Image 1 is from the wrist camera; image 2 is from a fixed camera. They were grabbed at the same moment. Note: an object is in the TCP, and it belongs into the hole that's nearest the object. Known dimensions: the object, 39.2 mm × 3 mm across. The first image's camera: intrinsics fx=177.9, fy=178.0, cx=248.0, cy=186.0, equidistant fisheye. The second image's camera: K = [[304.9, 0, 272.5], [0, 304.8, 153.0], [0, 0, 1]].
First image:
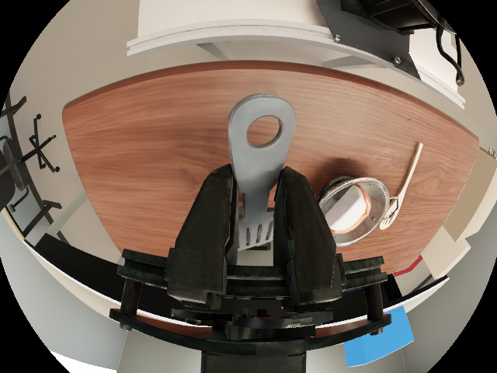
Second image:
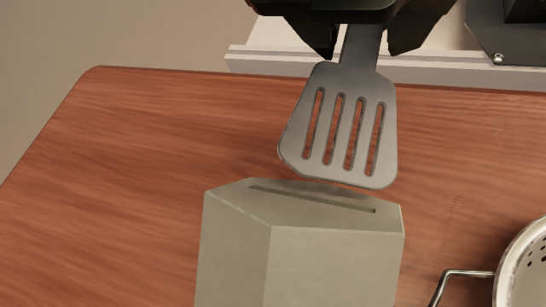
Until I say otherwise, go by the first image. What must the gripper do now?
Swing the object's rear end 2° to the left and 19° toward the bottom of the picture, pivoting on its leading end. Turn it 20° clockwise, as seen from its rear end. Move the object 7 mm to the left. Then guide it straight in.
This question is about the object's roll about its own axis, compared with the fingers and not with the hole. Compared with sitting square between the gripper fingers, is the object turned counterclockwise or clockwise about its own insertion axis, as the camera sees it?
Counterclockwise
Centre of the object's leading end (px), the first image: [251, 246]
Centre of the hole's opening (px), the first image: [242, 245]
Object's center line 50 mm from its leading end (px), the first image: [256, 201]
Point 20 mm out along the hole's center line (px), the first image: [240, 242]
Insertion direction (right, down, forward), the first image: [0.01, 0.42, 0.91]
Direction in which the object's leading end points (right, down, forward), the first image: [-0.03, 0.69, 0.72]
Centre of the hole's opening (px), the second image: [308, 197]
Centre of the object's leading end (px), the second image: [331, 184]
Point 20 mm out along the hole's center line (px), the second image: [315, 137]
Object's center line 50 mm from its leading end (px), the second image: [362, 45]
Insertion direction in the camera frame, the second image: [-0.11, 0.99, 0.10]
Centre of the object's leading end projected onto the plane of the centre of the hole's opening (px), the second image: [329, 202]
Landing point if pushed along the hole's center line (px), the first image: [251, 246]
